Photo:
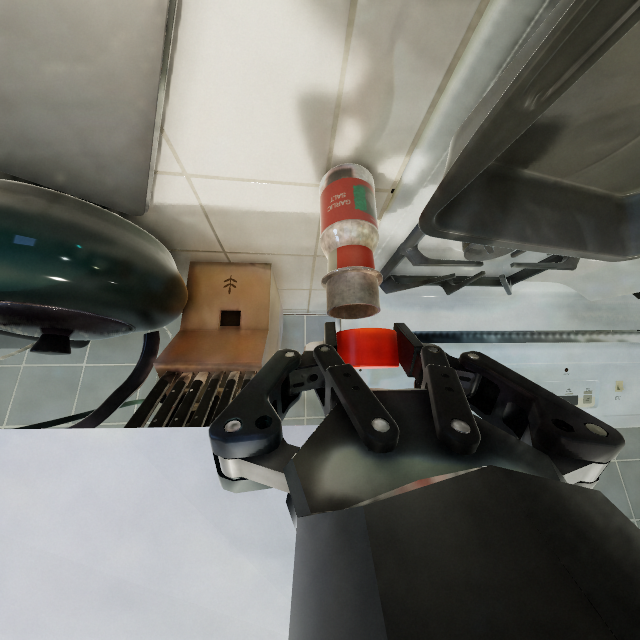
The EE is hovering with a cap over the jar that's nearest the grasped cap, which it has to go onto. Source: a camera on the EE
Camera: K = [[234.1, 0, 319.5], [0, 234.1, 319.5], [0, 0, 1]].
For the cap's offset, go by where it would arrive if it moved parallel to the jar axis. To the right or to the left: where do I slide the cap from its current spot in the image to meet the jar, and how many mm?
To the left, 6.9 mm

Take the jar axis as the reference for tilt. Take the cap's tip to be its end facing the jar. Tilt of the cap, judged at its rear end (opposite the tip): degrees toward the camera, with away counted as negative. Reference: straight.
-2°

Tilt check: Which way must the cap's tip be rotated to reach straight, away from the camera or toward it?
The tip must be rotated 2° away from the camera.
